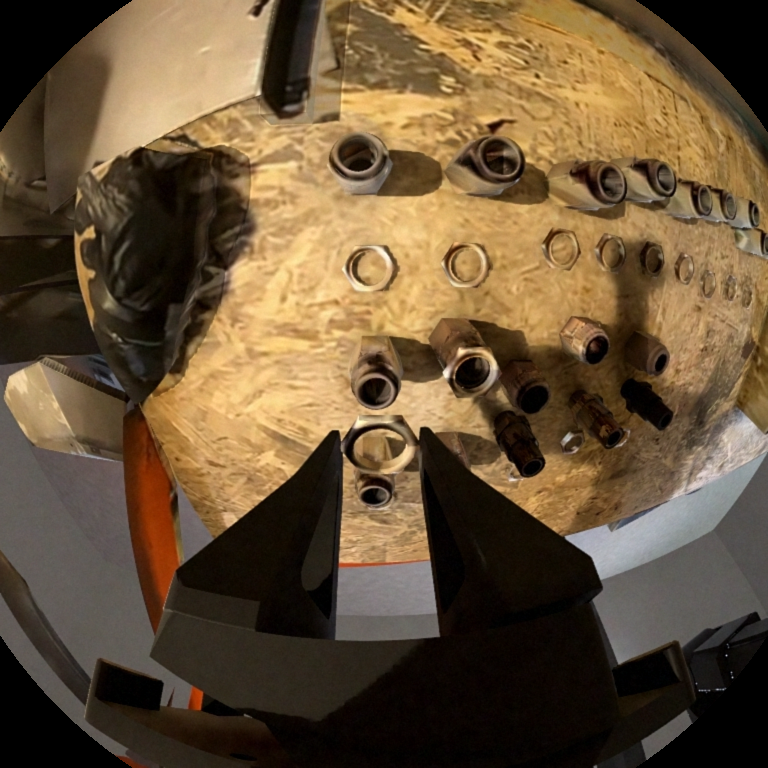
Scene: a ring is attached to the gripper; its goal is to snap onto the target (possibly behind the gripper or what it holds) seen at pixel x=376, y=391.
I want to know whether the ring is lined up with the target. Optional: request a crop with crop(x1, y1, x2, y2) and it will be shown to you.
crop(260, 330, 450, 520)
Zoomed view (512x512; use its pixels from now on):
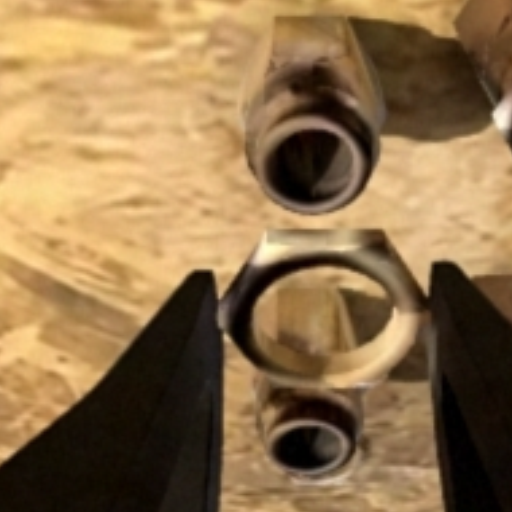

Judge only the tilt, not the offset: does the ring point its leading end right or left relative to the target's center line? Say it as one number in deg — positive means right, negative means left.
1

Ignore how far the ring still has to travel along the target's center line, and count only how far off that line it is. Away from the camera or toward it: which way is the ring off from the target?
toward

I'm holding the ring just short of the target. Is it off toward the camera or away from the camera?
It's off toward the camera.

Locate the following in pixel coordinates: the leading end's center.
[324, 304]

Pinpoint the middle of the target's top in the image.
[313, 165]

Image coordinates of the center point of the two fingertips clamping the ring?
[323, 300]

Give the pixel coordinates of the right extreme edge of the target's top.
[373, 162]

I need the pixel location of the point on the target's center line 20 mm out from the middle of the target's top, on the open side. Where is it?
[316, 227]

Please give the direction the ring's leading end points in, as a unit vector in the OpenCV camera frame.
[-0.03, -0.50, 0.87]

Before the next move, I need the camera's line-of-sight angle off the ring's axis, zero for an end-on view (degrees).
41

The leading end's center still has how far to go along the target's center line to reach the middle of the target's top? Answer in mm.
41.7 mm

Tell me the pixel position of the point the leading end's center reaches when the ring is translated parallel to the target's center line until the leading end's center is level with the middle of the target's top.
[316, 155]

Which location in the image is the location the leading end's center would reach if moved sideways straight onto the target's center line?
[320, 315]

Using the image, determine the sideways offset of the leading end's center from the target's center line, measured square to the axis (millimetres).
2.0
